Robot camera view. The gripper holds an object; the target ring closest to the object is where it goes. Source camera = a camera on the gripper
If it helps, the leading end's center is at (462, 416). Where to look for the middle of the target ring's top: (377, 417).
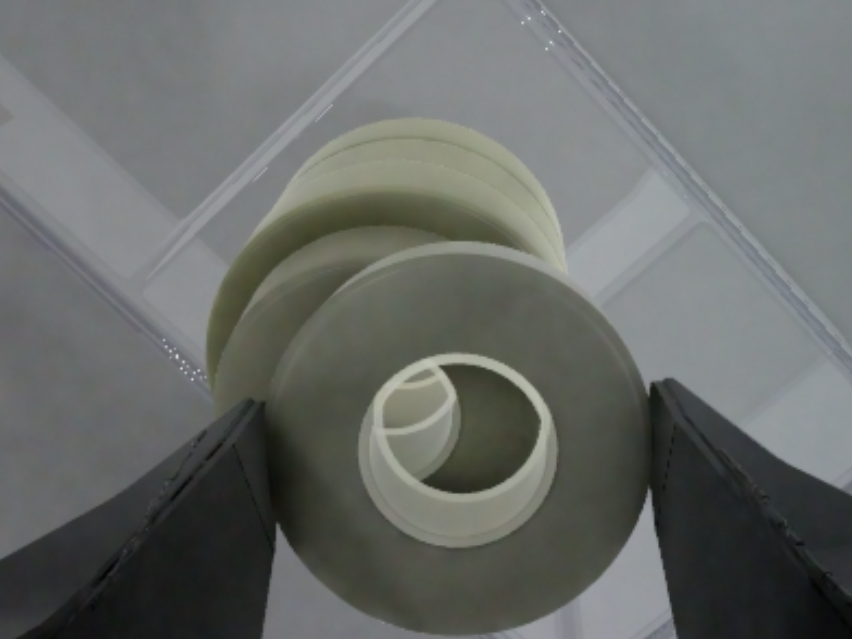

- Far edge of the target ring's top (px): (358, 559)
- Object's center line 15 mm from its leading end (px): (458, 445)
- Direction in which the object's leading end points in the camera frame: [-0.03, -0.13, 0.99]
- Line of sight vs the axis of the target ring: 27 degrees
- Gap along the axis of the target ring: 1.05 cm
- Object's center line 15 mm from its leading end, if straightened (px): (458, 470)
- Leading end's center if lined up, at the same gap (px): (369, 451)
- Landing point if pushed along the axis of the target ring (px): (464, 383)

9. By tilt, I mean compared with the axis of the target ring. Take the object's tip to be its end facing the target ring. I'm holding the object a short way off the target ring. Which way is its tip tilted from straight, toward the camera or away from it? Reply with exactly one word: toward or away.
away

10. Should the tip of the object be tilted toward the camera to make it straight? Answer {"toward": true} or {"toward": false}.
{"toward": true}

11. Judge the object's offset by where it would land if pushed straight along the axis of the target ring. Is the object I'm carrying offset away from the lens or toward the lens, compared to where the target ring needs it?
It's offset toward the lens.

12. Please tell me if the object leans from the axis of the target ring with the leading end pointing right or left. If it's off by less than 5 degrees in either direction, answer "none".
none

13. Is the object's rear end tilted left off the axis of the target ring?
Yes
